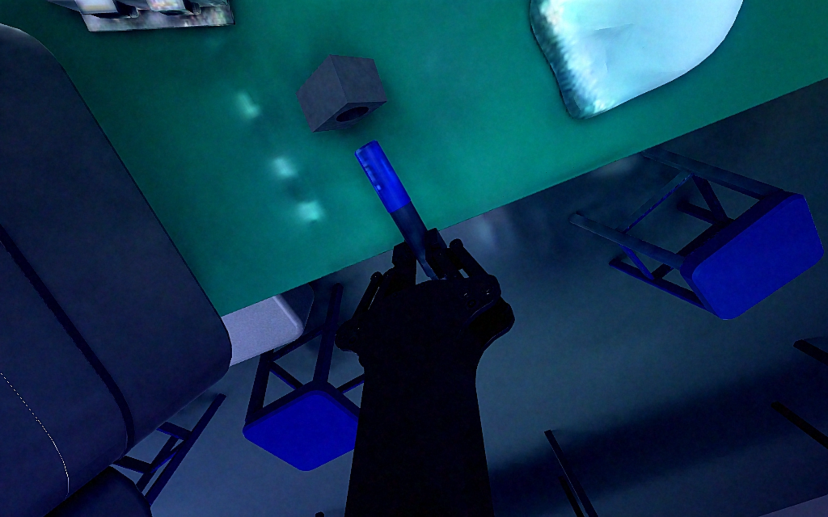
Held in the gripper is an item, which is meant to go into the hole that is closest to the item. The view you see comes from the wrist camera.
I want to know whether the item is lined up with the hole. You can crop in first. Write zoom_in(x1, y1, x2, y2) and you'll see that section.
zoom_in(280, 80, 480, 280)
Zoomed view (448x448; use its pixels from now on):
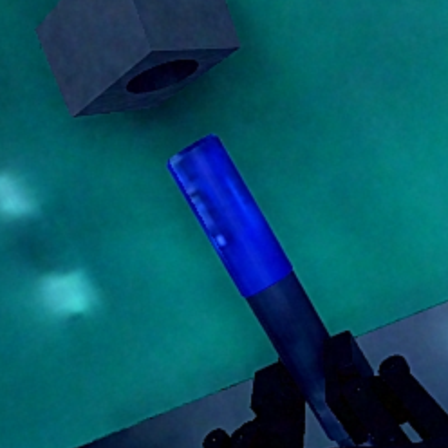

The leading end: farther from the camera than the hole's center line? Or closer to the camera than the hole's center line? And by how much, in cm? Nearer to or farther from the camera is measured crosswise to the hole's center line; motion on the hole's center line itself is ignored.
Closer, 0.2 cm

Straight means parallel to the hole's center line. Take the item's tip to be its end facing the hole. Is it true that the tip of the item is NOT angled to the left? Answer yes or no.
no

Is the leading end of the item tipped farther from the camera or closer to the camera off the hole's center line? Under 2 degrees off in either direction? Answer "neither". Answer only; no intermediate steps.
Closer

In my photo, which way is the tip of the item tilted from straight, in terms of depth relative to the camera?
Toward the camera

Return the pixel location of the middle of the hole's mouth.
(162, 76)

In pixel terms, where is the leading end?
(190, 147)

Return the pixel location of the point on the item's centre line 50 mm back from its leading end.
(280, 304)

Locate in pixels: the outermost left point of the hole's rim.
(126, 89)

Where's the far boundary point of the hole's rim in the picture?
(166, 87)

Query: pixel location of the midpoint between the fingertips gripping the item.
(313, 360)

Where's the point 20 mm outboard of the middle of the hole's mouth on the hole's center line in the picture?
(190, 151)

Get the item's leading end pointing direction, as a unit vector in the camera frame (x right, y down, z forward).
[-0.49, -0.81, -0.33]

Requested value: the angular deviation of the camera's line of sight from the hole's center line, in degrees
75 degrees

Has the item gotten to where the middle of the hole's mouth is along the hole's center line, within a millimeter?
No

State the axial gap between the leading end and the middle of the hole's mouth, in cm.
1.9 cm

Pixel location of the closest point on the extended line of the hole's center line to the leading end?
(189, 149)

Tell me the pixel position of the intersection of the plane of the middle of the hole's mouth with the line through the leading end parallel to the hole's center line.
(162, 74)

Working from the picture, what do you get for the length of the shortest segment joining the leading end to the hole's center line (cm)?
0.2 cm

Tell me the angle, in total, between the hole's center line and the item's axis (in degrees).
12 degrees
